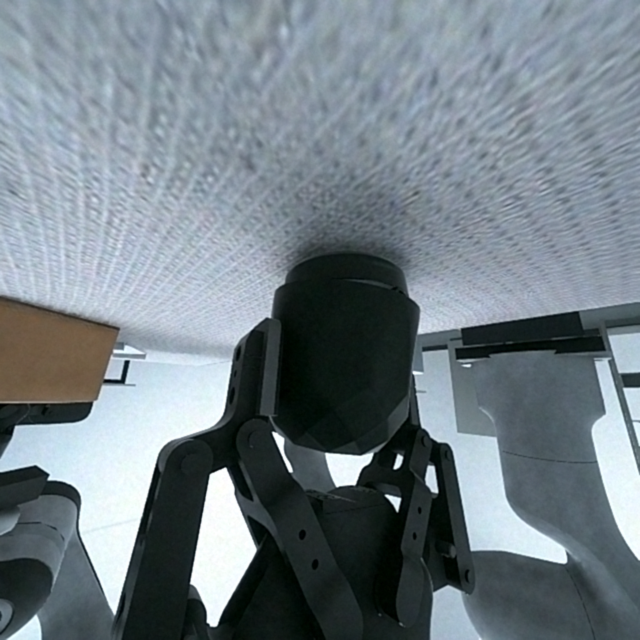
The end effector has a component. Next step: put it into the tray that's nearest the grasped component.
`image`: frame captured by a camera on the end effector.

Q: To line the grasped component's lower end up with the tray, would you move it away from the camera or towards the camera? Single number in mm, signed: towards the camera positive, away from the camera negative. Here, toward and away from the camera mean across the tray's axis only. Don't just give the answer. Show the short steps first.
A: Leading end at (344, 307), tray at (344, 304)
Gap along the axis ≈ 12.2 mm
Pushed straight in, it lands at (344, 285)
Its miss has a component of 18.7 px towards the camera
Scale that way ≈ 0.61 px/mm
Offset = 18.7 / 0.61 = 30.7 mm
=> -30.7
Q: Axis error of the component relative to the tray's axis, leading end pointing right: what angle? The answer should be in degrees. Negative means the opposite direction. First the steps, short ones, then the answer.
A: Leading end at (344, 307)
50 mm back along its center line: (331, 406)
If it were straight, that would be at (345, 407)
The difference has a component of 13.6 px left
At about 2.1 px/mm, that's 13.6 / 2.1 = 6.5 mm
Its tail end leans asin(6.5 / 50) = 7° that way, so its leading end points right
=> 7
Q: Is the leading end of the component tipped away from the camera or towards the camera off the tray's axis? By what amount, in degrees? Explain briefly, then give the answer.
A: If it were straight, the component would be seen about 71° from end-on
It's seen about 73° from end-on
Its tail end leans 73 - 71 = 2° away from the camera, so its leading end points towards the camera
=> 2 deg towards
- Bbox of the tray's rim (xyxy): [284, 279, 407, 320]
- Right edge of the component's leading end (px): (417, 316)
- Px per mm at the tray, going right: 1.5
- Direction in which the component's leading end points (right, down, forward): [0.15, -0.96, 0.23]
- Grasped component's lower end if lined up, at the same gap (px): (344, 322)
